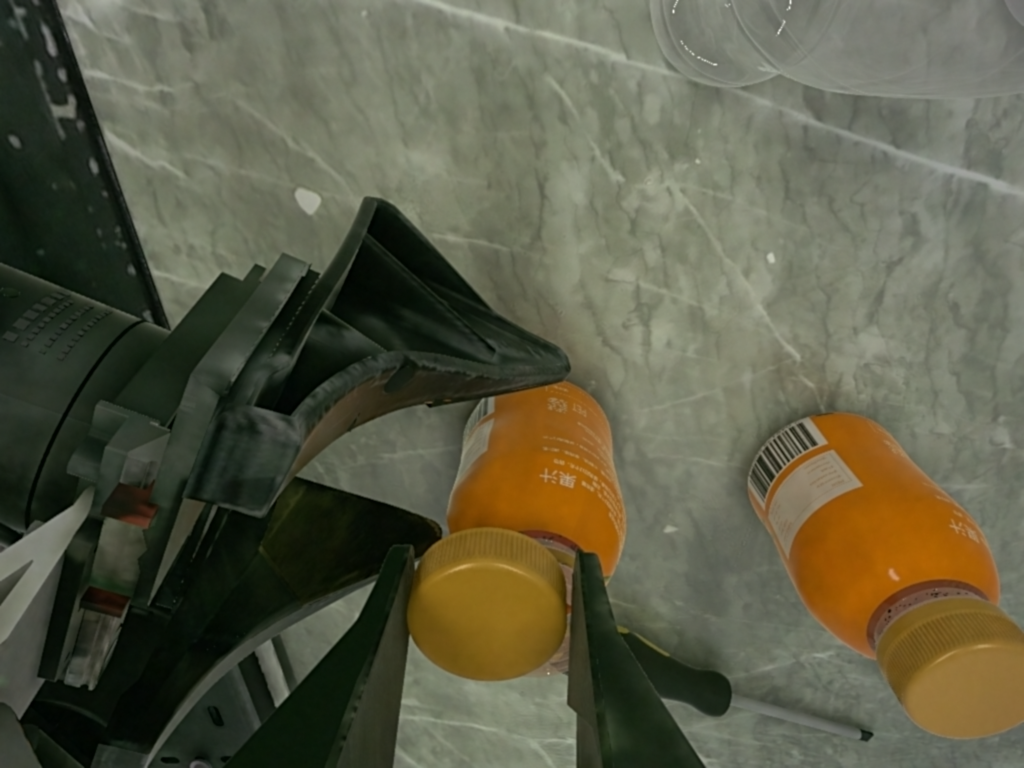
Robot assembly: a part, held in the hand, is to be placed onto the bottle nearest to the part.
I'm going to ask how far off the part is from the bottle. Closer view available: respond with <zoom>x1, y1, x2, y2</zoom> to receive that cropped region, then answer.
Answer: <zoom>310, 368, 710, 768</zoom>
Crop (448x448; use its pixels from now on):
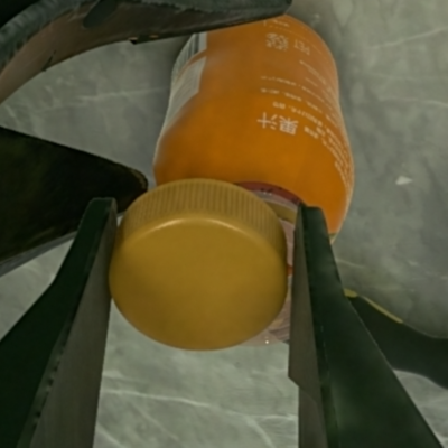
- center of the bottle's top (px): [250, 300]
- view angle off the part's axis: 42°
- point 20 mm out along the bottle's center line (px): [249, 368]
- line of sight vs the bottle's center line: 47°
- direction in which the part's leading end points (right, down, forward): [0.03, -0.41, 0.91]
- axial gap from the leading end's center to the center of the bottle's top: 6.2 mm
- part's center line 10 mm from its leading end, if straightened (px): [197, 280]
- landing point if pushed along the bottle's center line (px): [203, 229]
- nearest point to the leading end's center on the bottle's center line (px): [250, 320]
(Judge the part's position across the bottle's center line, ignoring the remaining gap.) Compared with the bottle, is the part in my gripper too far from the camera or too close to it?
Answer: It's too close to the camera.
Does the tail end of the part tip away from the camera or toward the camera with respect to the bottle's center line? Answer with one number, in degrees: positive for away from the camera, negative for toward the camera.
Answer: -1
